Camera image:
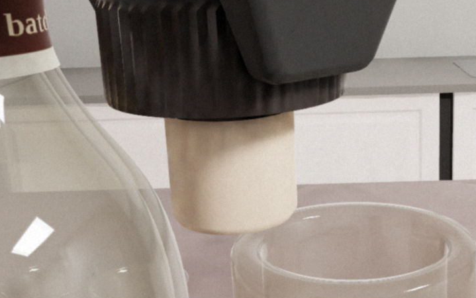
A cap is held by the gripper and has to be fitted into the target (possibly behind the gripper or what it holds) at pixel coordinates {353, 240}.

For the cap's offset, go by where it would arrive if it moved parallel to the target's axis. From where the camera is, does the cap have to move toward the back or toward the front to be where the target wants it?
front
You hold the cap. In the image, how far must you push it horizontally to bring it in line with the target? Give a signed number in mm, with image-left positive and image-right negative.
-14.4 mm
